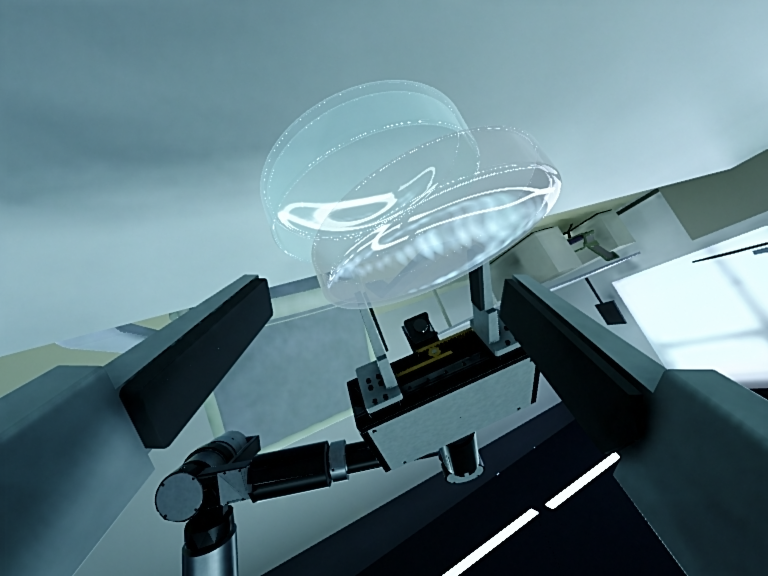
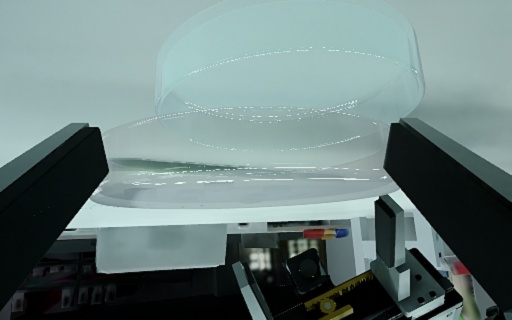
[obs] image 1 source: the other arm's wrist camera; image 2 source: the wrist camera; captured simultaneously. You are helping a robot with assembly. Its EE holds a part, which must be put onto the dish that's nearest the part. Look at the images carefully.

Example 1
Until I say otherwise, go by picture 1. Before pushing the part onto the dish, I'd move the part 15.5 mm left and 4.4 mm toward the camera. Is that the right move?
No. Tilt the part's back end 2° away from the camera, pivoting on its leading end. Then make that move, and push it straight on.
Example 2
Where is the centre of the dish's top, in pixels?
(380, 214)
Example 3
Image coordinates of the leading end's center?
(423, 228)
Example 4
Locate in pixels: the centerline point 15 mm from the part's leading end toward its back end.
(437, 256)
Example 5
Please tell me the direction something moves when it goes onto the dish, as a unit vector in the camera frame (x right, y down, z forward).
[-0.36, -0.90, 0.25]
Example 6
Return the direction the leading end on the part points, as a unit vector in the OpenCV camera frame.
[-0.37, -0.88, 0.29]
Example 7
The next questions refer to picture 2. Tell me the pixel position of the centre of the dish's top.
(286, 118)
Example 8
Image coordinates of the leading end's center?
(246, 155)
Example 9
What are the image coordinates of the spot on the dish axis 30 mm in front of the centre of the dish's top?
(292, 195)
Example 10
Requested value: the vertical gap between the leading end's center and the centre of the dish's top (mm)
13.9 mm
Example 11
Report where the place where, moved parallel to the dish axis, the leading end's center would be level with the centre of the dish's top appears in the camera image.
(244, 120)
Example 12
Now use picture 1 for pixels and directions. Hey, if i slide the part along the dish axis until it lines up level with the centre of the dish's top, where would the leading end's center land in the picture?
(412, 203)
